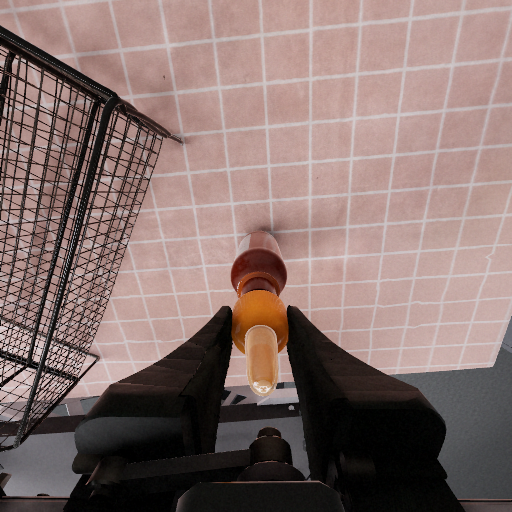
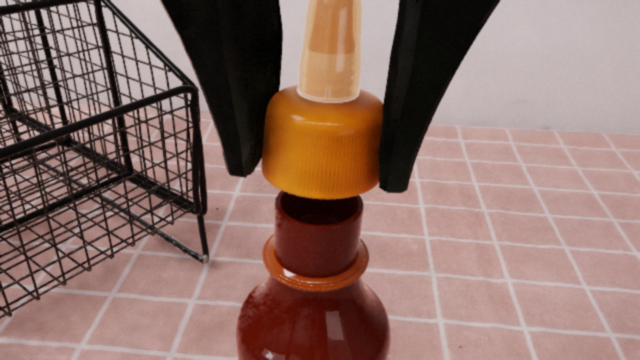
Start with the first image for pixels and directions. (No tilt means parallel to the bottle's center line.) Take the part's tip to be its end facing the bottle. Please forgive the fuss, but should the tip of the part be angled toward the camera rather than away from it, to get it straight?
Yes

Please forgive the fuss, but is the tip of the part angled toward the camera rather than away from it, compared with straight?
No

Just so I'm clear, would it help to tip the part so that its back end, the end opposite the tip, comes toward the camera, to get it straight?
No
